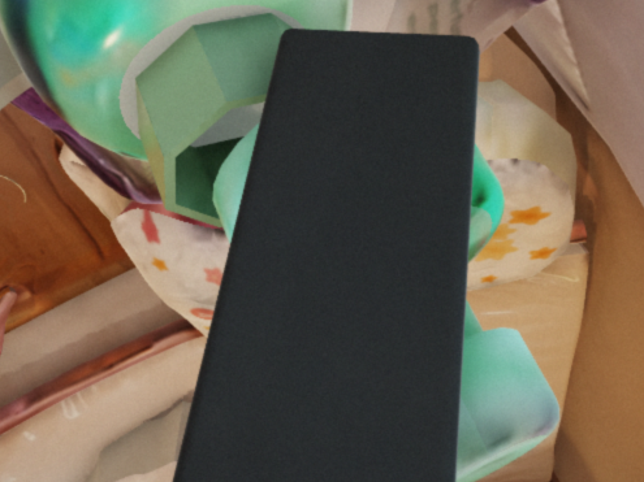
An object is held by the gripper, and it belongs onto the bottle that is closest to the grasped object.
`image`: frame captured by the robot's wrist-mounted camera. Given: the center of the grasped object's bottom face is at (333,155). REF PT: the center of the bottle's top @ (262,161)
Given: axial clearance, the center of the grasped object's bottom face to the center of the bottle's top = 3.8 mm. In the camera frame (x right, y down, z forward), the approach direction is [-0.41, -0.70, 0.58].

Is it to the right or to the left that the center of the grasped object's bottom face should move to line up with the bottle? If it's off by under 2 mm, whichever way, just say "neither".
left
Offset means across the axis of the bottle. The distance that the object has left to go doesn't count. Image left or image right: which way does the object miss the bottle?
Image right
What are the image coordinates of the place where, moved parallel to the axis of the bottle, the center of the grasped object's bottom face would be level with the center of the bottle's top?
(322,135)
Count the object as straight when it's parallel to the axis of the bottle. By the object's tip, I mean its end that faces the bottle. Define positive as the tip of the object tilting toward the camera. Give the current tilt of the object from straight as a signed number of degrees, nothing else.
5
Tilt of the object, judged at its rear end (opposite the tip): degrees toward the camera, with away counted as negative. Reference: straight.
-5°
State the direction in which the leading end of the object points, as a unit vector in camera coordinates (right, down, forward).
[-0.41, -0.75, 0.51]
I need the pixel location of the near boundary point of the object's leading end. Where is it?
(306,90)
